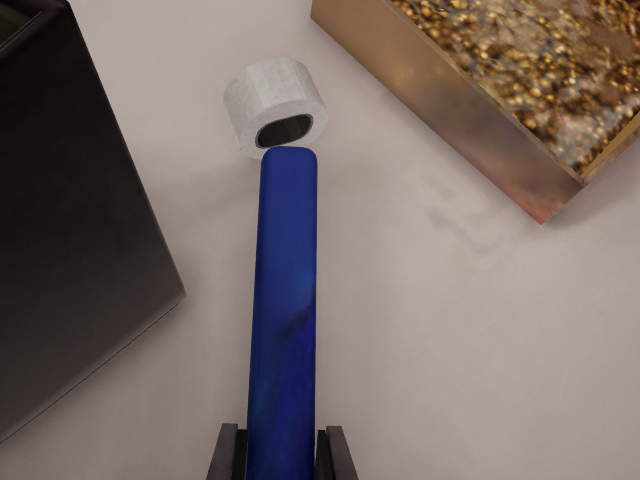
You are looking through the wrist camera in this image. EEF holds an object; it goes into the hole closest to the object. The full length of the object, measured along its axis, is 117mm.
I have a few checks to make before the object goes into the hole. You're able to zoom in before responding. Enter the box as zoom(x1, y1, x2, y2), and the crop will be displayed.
zoom(200, 80, 470, 350)
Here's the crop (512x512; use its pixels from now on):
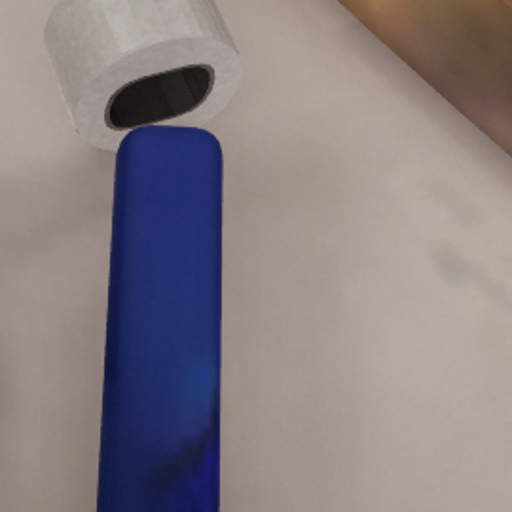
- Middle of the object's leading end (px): (169, 132)
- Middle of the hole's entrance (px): (159, 97)
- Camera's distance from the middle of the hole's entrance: 19.0 cm
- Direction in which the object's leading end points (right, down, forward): [0.01, -0.93, 0.36]
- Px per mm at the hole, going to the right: 5.4
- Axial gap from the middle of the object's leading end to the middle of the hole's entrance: 9.4 mm
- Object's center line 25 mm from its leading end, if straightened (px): (220, 251)
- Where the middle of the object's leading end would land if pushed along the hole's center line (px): (152, 91)
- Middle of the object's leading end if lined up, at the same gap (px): (177, 138)
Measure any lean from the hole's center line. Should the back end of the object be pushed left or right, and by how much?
Right, 22°
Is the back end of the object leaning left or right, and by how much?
Left, 22°
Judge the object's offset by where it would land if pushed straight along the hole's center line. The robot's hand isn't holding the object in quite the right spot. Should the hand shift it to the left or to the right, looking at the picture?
It should shift it to the right.
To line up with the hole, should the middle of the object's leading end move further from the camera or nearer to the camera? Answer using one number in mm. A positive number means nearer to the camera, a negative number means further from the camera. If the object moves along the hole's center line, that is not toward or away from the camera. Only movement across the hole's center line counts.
-3.0
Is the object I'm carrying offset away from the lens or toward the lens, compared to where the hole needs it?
It's offset toward the lens.
